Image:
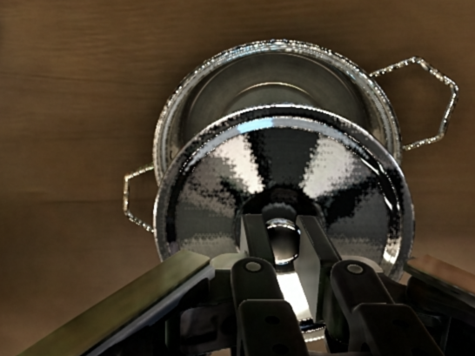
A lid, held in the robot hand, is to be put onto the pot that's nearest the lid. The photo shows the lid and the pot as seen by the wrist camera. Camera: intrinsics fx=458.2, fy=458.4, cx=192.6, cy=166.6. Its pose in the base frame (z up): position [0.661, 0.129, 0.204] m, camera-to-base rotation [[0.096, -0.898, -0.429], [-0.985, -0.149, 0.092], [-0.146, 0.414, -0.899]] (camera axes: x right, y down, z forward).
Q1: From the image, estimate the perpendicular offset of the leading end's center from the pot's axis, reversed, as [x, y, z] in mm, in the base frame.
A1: [18.1, 5.4, 0.0]

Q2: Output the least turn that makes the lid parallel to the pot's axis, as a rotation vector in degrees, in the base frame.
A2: [1, -9, 0]

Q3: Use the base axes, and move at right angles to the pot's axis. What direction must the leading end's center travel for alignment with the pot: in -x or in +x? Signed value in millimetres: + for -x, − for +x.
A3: -18

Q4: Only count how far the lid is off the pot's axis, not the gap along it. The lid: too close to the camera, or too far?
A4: Too far

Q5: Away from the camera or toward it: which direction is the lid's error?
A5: Away from the camera.

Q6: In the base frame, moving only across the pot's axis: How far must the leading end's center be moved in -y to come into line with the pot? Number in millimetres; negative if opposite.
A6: -5

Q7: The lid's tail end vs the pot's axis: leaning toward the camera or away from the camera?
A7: Toward

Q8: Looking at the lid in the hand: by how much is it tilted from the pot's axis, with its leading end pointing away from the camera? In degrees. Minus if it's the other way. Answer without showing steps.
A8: +9

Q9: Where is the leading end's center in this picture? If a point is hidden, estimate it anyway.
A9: (278, 229)

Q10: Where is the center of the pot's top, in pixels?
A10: (272, 165)

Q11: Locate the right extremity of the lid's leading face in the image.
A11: (413, 227)

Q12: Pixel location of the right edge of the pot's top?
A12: (403, 160)

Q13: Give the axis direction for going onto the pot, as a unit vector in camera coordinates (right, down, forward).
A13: [0.15, -0.41, 0.90]

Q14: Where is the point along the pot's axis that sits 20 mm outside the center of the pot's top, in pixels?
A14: (272, 187)

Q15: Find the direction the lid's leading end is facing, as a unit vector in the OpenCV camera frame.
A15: [0.14, -0.26, 0.95]

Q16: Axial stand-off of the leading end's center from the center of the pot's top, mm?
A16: 19 mm

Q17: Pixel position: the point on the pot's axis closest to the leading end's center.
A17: (272, 186)

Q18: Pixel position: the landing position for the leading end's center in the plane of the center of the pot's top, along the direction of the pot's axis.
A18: (277, 205)
